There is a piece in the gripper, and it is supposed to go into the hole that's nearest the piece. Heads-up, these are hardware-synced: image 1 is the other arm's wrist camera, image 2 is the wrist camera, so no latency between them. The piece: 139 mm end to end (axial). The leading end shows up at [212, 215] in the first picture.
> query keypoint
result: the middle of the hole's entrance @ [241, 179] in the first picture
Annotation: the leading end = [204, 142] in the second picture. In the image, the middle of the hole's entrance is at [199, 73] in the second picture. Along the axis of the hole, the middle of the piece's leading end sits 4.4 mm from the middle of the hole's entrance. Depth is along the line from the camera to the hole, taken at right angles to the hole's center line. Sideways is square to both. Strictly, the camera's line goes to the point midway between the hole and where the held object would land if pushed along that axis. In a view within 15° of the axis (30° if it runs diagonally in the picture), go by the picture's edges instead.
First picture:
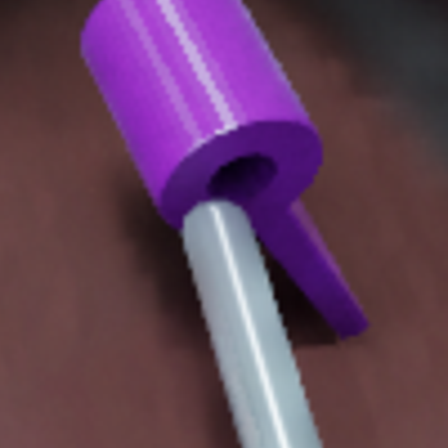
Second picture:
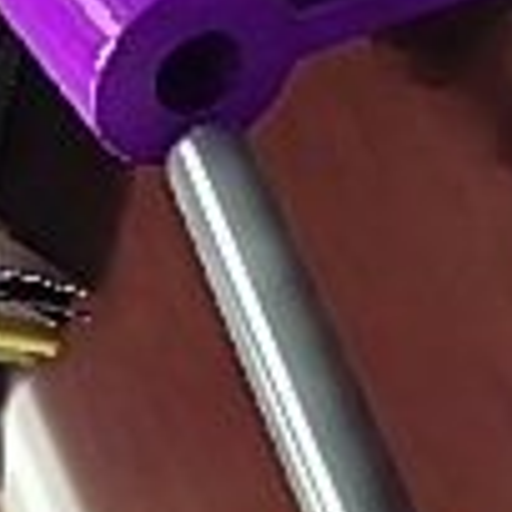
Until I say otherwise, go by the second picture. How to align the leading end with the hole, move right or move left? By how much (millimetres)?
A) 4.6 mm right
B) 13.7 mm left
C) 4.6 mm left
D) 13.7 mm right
A
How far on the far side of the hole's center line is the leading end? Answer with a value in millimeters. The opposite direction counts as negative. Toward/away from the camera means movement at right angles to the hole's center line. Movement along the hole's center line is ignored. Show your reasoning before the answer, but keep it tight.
The second picture: leading end at [204, 142], hole at [199, 73]
The first picture: leading end at [212, 215], hole at [241, 179]
Let g be the gap along the axis, d the offset away from the second picture's camera, and s the offset to the right in the second picture
s ≈ -4.6 mm
In the second picture it looks 6.3 mm out along the axis: 0.72 g + 0.7 d + 0.02 s = 6.3
In the first picture it looks -6.4 mm across the axis (right is positive): -0.84 d + 0.54 s = -6.4
Solving: g = 4.3 mm, d = 4.7 mm
Final answer: 4.7
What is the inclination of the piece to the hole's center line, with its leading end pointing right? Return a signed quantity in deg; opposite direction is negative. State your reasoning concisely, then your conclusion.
Leading end at [204, 142]
30 mm back along its center line: [294, 354]
If it were straight, that would be at [349, 314]
The difference has a component of 68.6 px left
At about 10.03 px/mm, that's 68.6 / 10.03 = 6.8 mm
Its tail end leans asin(6.8 / 30) = 13° that way, so its leading end points right
Final answer: 13
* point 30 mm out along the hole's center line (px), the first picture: [326, 338]
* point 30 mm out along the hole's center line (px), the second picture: [345, 237]
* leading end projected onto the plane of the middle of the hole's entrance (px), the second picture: [186, 120]
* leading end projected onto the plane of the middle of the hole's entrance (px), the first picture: [200, 193]
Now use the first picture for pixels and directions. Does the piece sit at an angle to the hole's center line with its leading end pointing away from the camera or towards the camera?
away
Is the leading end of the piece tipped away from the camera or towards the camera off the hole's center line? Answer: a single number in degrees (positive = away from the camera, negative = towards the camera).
11
